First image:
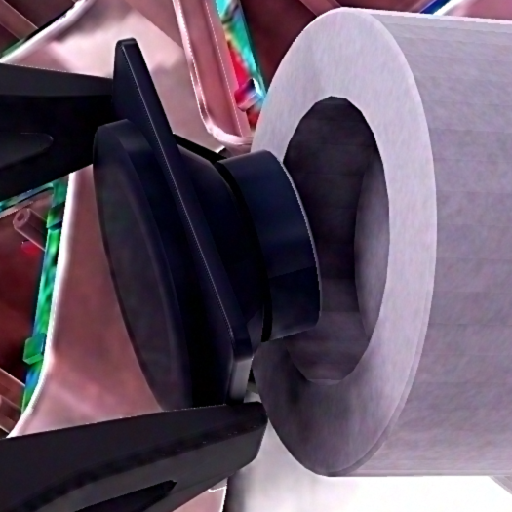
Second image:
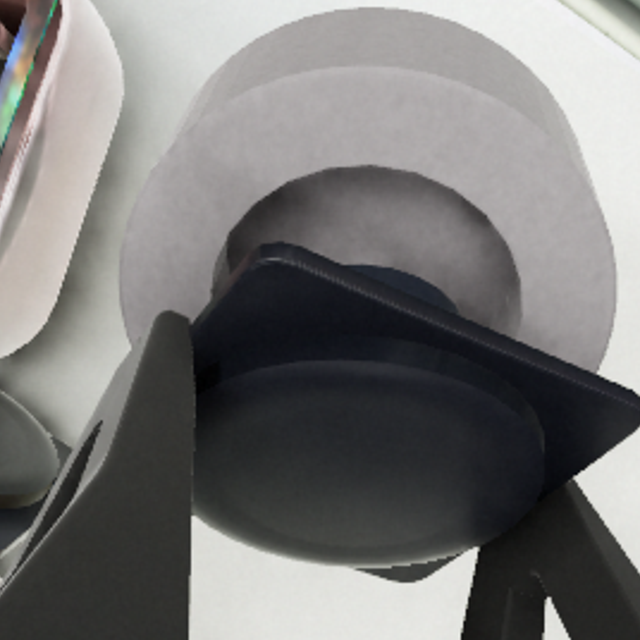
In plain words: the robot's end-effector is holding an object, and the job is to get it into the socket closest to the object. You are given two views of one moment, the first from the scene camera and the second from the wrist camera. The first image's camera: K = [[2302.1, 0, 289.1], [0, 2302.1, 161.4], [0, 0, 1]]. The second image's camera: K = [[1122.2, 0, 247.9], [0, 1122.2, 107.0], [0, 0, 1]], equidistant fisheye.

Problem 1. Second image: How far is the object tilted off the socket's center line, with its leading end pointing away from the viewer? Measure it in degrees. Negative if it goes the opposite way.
-19
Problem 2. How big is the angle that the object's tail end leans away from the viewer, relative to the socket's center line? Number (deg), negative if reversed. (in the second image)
19
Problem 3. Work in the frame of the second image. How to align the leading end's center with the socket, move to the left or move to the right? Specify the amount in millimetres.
right, 0.3 mm
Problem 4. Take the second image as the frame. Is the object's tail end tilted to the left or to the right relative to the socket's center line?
right
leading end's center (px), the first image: x=290, y=238
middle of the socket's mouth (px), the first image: x=326, y=240
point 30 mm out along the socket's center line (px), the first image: x=139, y=233
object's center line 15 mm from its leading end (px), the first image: x=196, y=264
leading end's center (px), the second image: x=360, y=331
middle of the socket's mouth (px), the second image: x=365, y=309
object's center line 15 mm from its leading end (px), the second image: x=355, y=421
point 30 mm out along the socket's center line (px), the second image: x=352, y=438
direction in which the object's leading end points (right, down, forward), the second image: [0.11, -0.62, 0.77]
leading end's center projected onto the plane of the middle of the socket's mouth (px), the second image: x=363, y=309
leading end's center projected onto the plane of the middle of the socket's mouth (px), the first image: x=325, y=239
